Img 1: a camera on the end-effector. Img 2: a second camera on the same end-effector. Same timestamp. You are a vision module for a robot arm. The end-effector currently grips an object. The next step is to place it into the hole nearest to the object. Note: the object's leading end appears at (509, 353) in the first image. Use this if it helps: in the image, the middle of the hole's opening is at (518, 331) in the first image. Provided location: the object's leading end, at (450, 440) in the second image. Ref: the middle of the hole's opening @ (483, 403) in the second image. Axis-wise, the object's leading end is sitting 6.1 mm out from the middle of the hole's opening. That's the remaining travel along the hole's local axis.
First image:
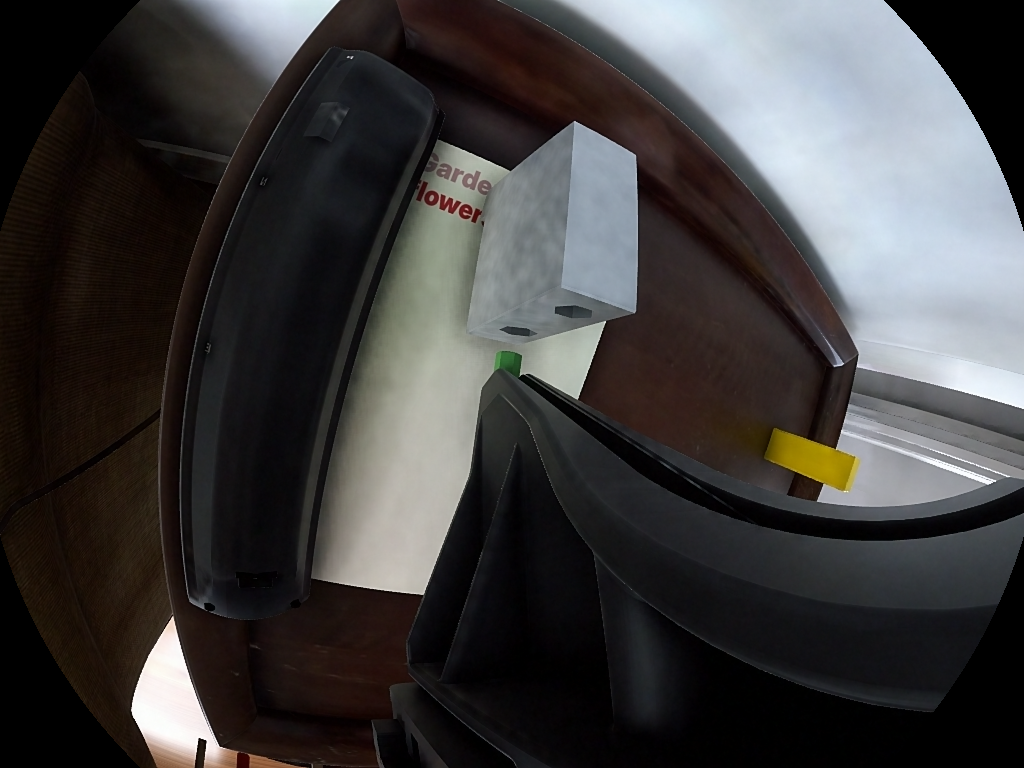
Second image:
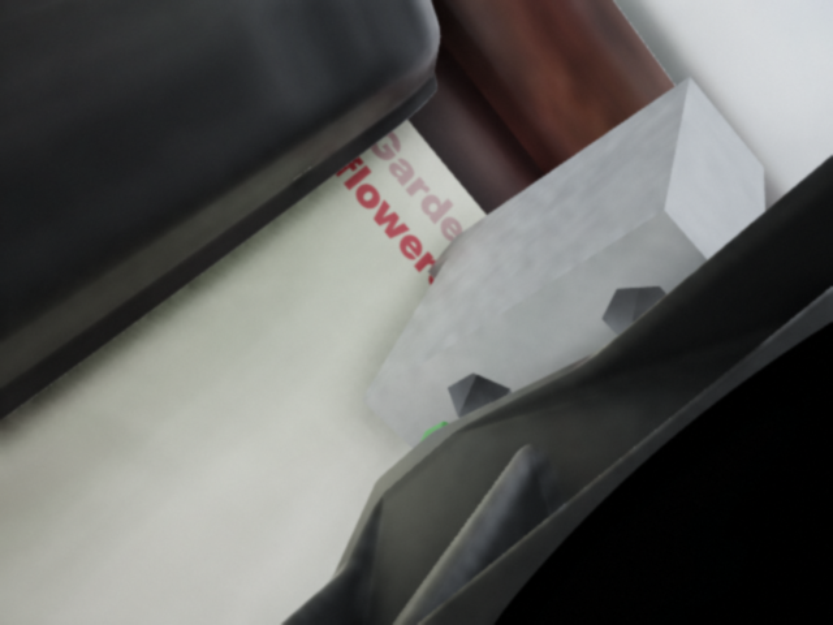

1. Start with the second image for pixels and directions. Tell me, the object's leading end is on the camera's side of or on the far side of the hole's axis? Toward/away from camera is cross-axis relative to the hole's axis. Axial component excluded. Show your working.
The second image: leading end at (450, 440), hole at (483, 403)
The first image: leading end at (509, 353), hole at (518, 331)
Let g be the gap along the axis, d the offset away from the second image's camera, and s the offset to the right in the second image
s ≈ -2.2 mm
In the second image it looks 6.7 mm out along the axis: 0.71 g + 0.71 d + 0.01 s = 6.7
In the first image it looks 6.8 mm out along the axis: 0.97 g + 0.23 d - 0.02 s = 6.8
Solving: g = 6.2 mm, d = 3.3 mm
Answer: Far side
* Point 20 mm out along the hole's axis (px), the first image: (509, 399)
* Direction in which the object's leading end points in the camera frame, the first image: [0.13, -0.98, 0.12]
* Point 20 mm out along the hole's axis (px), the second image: (440, 506)
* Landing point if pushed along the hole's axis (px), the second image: (463, 412)
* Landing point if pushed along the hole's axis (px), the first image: (511, 333)
